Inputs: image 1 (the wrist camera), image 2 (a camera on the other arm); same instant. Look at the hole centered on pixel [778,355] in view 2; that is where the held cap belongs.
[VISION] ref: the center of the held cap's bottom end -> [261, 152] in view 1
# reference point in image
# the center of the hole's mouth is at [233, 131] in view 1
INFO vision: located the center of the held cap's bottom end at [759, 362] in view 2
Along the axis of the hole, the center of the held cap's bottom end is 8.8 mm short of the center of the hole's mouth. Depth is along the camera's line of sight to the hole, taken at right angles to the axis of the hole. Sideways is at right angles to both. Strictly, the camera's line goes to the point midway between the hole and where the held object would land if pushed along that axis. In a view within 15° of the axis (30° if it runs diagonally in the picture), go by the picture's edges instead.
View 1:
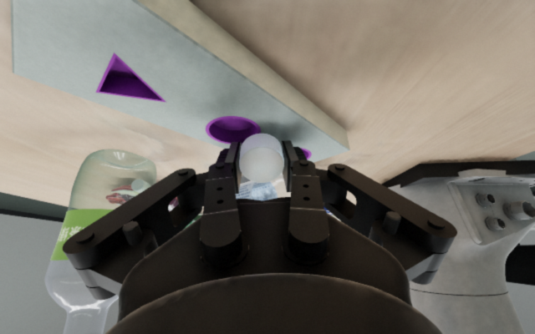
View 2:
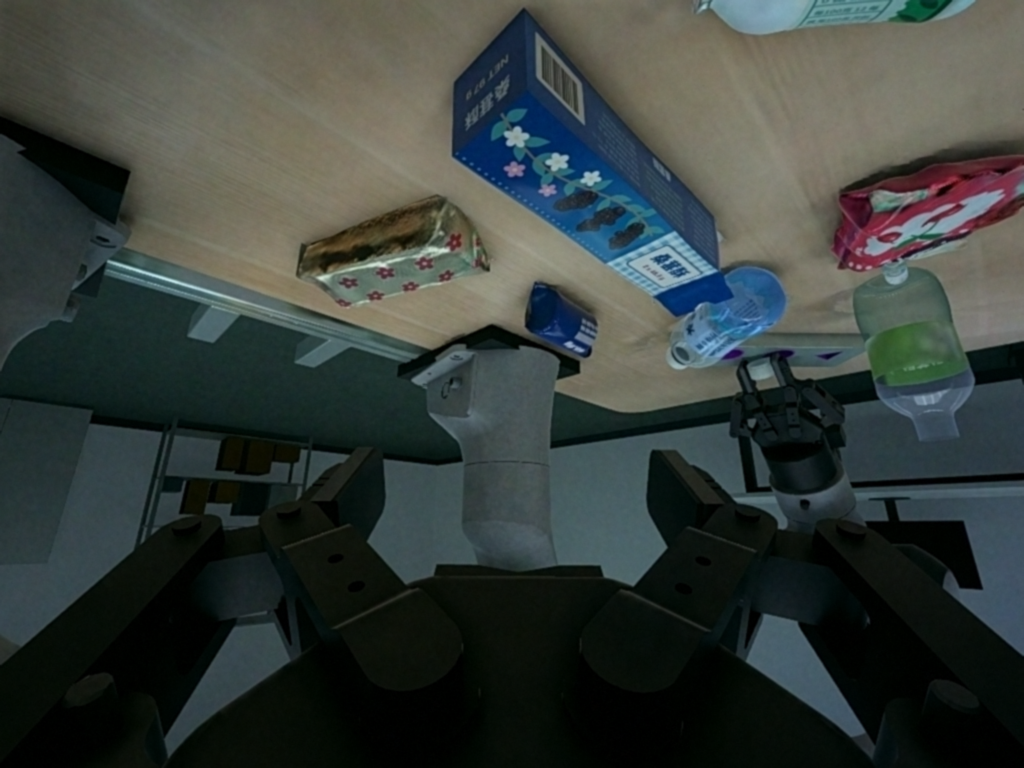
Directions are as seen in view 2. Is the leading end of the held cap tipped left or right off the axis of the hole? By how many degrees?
left, 8 degrees
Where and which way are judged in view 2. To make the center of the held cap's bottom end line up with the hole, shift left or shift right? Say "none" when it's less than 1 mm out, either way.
right
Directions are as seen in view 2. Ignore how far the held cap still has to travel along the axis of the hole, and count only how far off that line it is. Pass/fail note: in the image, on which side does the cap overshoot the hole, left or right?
Left
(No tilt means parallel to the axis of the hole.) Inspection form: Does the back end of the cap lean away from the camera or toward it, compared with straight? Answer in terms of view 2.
The back end leans 34° away from the camera.
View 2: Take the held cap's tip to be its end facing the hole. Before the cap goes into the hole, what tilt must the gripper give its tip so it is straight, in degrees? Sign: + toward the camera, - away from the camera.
-34°
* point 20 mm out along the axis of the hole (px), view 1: [233, 159]
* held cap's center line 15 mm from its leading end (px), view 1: [261, 163]
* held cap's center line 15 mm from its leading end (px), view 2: [763, 373]
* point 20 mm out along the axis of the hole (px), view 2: [781, 370]
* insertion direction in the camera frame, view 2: [0.01, -0.95, 0.31]
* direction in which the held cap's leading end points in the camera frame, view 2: [-0.40, -0.91, -0.12]
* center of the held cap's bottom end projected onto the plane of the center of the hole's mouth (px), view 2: [758, 355]
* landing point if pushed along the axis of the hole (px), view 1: [261, 141]
